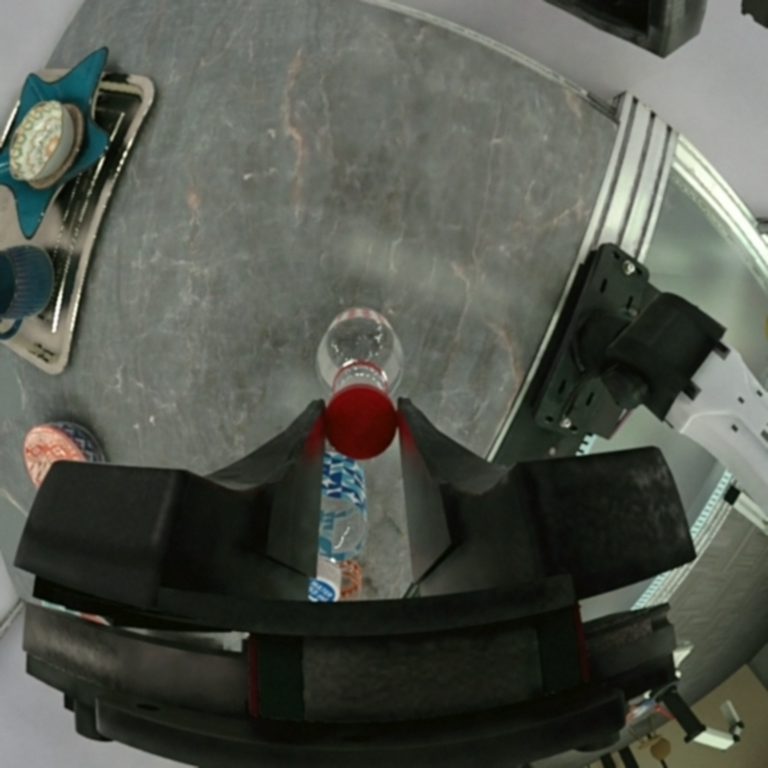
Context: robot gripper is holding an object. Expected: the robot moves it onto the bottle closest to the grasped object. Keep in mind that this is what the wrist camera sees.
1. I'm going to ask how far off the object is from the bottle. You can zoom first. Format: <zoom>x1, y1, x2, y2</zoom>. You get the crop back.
<zoom>260, 330, 420, 490</zoom>
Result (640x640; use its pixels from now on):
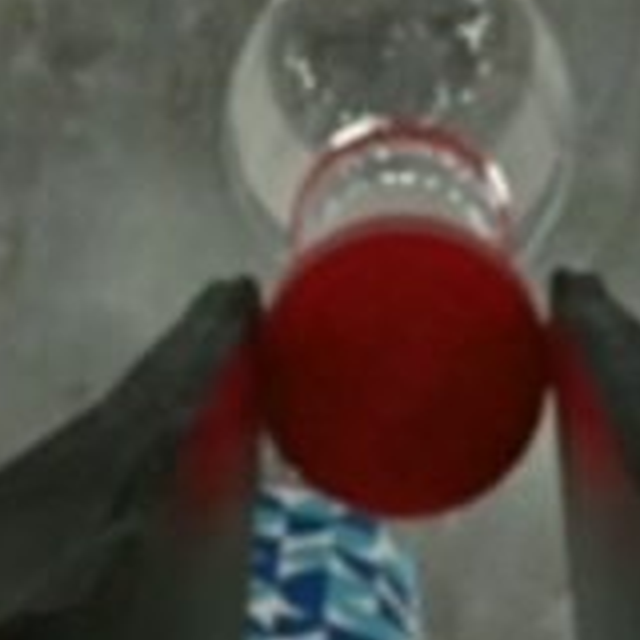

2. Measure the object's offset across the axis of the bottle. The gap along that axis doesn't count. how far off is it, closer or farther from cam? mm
closer, 1.6 mm

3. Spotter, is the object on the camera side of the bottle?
Yes

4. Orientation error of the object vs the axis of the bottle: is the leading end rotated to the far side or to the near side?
far side

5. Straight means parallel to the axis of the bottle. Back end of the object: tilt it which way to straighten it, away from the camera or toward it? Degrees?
Away from the camera, 10°

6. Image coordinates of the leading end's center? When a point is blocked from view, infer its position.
(402, 356)

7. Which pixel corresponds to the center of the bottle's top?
(400, 265)

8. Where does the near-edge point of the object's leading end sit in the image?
(401, 213)

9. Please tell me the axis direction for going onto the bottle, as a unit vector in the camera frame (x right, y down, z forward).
[-0.06, -0.28, 0.96]

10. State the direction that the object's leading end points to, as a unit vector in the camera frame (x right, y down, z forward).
[-0.06, -0.12, 0.99]

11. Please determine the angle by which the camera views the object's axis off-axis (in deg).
12°

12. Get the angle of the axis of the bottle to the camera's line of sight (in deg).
18°

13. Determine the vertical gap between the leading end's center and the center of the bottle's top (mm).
33.9 mm

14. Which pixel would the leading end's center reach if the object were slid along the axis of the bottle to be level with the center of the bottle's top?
(401, 252)

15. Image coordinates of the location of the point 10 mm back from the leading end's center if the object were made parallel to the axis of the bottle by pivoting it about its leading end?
(402, 396)

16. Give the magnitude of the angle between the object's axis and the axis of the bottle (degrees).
10°
